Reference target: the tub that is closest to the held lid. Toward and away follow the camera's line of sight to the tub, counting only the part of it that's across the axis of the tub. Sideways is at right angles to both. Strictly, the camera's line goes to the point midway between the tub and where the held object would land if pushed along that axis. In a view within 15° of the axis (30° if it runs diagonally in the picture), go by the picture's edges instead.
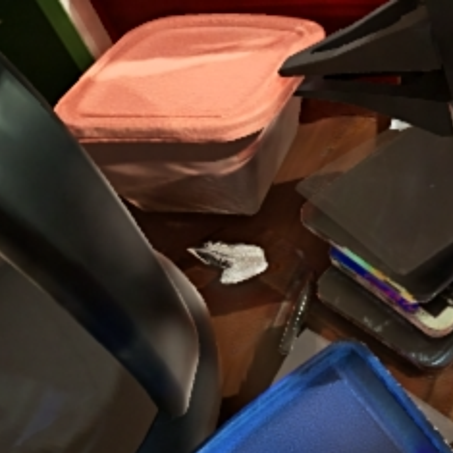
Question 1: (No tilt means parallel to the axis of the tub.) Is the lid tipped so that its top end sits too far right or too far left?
right

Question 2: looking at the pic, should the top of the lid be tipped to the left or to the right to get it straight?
left

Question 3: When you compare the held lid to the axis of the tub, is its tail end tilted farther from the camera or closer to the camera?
farther

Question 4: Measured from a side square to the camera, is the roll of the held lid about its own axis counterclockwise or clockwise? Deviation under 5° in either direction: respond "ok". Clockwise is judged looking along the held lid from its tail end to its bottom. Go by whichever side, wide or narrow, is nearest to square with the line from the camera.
clockwise

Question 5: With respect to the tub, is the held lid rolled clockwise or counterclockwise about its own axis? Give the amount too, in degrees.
clockwise, 0.5°

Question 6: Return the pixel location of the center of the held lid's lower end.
(190, 75)

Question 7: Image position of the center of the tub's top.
(185, 93)

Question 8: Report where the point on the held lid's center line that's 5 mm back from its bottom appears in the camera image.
(188, 67)

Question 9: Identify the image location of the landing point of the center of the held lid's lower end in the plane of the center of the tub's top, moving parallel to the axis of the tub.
(196, 89)
